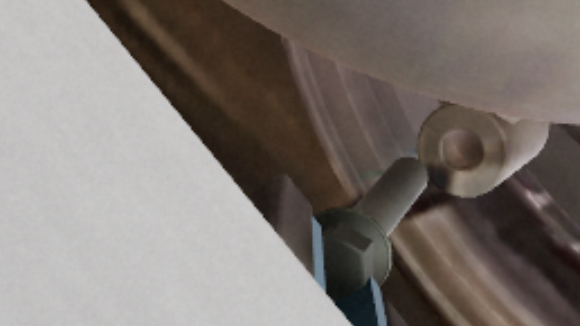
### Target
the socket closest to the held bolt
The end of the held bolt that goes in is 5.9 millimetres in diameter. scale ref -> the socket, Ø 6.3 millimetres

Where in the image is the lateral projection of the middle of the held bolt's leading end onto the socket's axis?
[437, 167]
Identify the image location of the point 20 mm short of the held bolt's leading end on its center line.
[374, 217]
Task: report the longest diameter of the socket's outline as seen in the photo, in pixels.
42
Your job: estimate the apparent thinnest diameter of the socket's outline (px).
39
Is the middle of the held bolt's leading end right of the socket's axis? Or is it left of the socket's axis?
Left
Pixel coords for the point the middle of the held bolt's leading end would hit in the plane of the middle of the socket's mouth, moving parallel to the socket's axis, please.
[435, 157]
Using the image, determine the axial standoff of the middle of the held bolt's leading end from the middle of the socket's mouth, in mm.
12
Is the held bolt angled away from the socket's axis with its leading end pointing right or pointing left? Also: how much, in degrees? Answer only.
6° left
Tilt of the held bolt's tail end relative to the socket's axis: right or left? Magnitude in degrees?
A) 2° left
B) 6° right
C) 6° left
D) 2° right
B
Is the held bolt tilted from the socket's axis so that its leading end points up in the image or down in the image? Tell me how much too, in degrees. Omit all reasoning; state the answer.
4° up
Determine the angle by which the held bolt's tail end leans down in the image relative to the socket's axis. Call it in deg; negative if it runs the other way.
4
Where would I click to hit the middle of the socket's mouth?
[461, 151]
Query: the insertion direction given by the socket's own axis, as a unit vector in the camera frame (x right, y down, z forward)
[0.25, -0.21, 0.95]
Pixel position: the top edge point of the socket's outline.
[461, 130]
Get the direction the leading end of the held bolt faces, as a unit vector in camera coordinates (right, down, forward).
[0.15, -0.28, 0.95]
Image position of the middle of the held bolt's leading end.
[409, 174]
